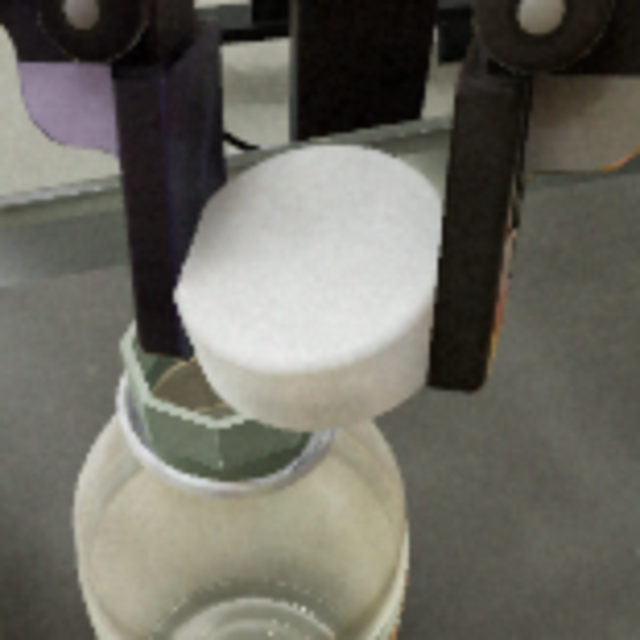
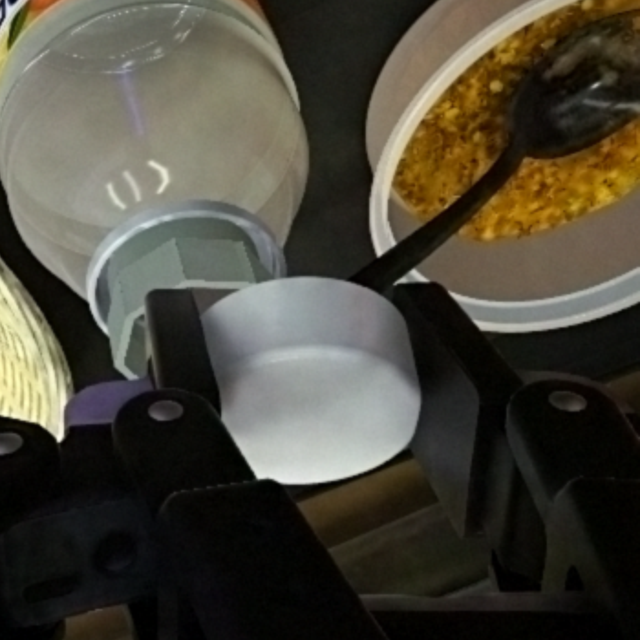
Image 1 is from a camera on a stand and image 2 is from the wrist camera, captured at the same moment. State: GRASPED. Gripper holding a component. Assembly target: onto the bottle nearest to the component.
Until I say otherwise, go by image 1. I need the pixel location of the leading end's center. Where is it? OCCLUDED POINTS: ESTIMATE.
(322, 318)

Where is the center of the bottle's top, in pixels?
(223, 341)

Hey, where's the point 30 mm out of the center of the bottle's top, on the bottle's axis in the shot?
(213, 173)

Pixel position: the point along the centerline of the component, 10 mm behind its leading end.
(311, 270)

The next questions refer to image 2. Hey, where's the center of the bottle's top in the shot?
(203, 345)

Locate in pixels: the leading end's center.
(295, 350)

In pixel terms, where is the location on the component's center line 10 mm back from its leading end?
(301, 403)

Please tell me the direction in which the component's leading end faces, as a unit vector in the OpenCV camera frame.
[0.06, -0.72, 0.69]

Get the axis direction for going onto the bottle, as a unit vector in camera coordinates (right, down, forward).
[-0.10, -0.64, 0.77]

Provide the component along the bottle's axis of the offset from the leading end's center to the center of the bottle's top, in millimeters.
5 mm

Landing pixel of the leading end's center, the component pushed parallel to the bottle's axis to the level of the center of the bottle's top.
(285, 326)

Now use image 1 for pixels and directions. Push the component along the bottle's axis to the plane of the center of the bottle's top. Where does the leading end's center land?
(320, 344)

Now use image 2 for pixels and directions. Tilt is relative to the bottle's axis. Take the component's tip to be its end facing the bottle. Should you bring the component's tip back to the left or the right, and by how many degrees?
The left, 11°

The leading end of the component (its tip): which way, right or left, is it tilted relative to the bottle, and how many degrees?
Right, 11°

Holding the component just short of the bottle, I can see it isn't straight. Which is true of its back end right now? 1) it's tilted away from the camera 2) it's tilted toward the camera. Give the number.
1

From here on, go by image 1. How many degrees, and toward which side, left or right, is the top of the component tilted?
10 degrees, left
